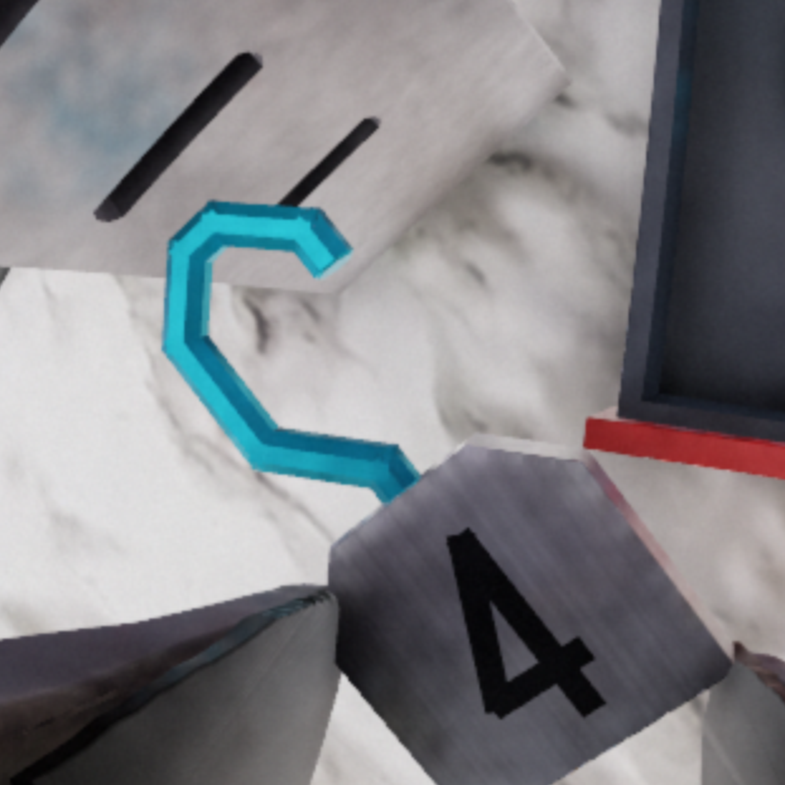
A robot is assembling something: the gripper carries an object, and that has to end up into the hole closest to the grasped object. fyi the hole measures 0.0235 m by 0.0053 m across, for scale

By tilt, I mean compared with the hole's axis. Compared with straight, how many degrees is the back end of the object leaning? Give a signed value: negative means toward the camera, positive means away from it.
+8°

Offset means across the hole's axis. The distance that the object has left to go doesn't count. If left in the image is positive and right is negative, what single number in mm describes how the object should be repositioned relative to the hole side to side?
-3.8 mm

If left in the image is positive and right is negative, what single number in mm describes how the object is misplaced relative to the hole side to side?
+3.8 mm

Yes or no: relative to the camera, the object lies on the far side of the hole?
Yes

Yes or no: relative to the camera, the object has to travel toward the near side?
Yes
